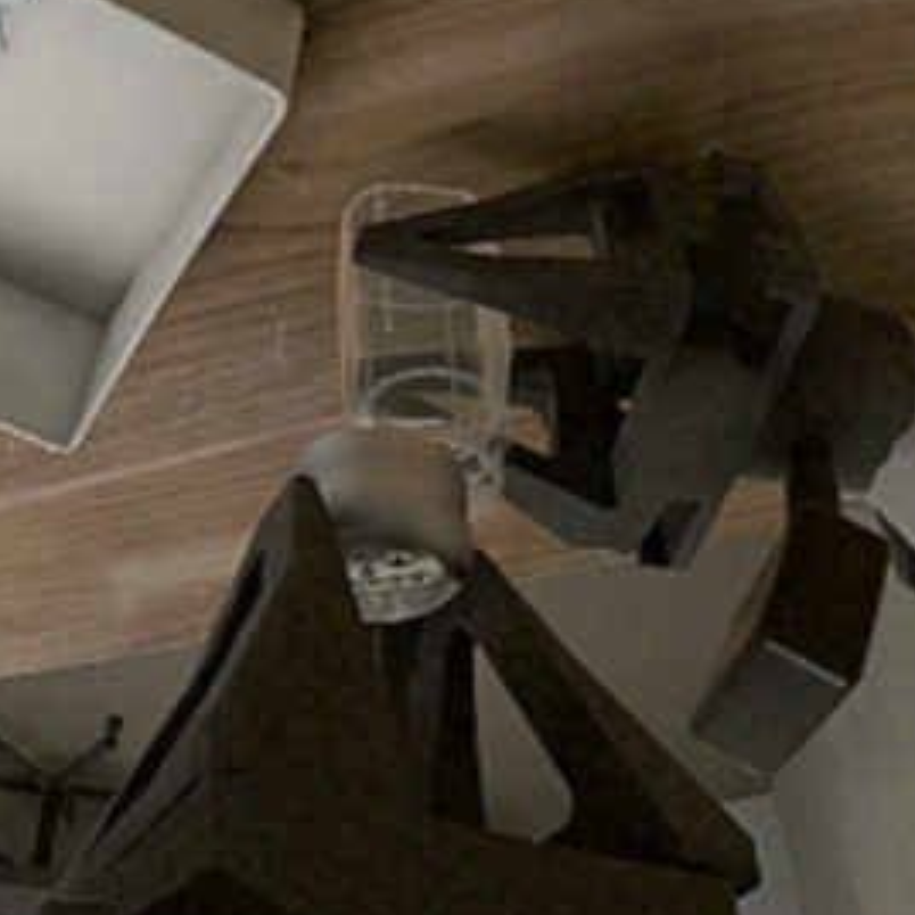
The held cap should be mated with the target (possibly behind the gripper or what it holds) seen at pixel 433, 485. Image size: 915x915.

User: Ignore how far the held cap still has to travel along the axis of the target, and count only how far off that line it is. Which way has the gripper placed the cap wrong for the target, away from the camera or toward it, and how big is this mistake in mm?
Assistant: Toward the camera, 19.4 mm.
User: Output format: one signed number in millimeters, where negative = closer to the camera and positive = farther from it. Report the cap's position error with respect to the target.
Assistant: -19.4
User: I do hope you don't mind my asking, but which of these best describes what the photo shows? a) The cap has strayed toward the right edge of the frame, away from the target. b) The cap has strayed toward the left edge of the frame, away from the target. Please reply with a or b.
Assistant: b
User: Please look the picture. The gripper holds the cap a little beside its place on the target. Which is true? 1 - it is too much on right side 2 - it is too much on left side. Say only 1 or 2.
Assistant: 2
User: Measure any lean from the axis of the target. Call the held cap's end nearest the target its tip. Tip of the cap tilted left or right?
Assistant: Right
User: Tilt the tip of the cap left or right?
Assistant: Left
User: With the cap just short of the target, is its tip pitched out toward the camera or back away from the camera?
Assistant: Out toward the camera
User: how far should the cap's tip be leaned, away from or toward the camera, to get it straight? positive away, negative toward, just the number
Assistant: +3°
